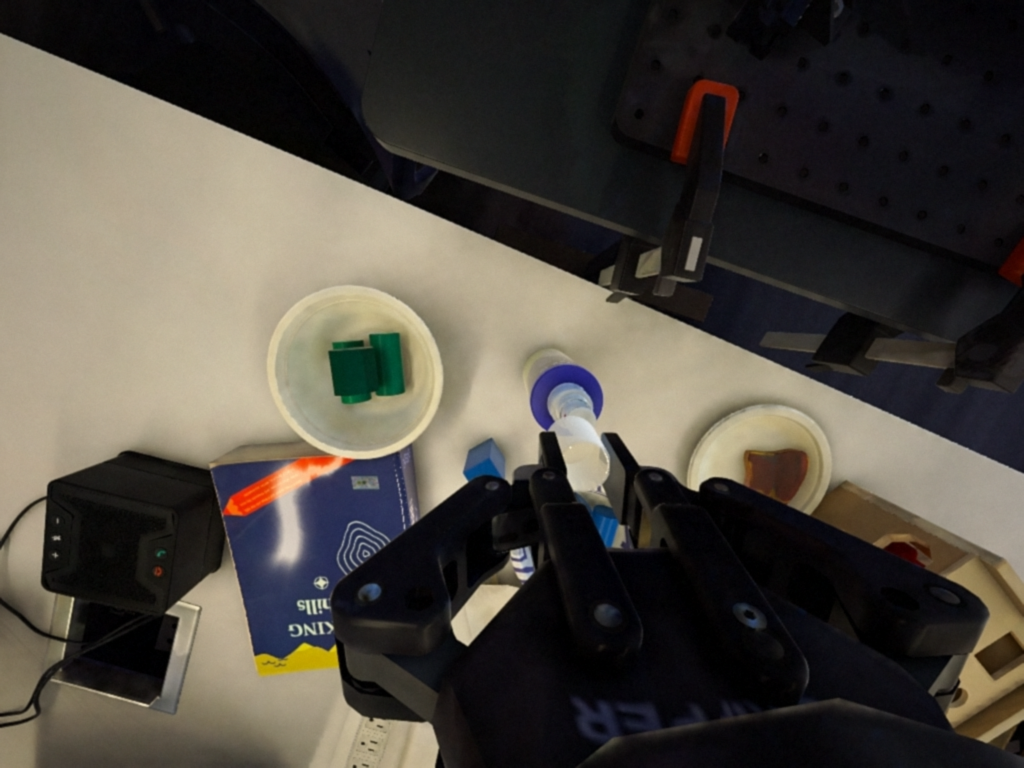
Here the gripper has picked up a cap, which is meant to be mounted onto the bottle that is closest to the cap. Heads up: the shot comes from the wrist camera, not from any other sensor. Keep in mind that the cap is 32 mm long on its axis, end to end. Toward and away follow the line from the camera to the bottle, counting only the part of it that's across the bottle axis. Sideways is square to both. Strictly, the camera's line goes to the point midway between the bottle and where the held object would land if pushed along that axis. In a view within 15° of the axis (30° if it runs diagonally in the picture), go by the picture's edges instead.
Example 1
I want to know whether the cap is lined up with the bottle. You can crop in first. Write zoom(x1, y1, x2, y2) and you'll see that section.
zoom(500, 360, 630, 490)
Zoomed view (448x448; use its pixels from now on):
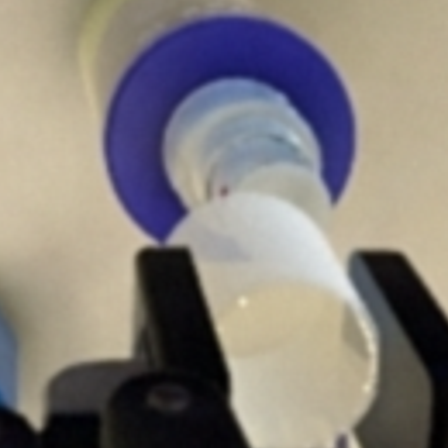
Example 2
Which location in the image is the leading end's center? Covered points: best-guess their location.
x=245, y=279
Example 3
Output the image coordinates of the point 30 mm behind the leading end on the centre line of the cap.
x=288, y=363
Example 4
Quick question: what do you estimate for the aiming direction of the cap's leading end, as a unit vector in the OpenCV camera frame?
[-0.02, -0.18, 0.98]
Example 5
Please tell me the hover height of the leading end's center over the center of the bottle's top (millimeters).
33 mm
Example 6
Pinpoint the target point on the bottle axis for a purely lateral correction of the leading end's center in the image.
x=324, y=280
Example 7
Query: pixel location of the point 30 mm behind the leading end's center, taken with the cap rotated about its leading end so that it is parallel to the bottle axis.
x=286, y=363
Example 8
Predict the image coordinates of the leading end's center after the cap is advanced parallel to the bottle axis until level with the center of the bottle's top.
x=212, y=212
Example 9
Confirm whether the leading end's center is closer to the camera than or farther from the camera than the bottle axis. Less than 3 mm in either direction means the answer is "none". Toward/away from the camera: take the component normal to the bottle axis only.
closer
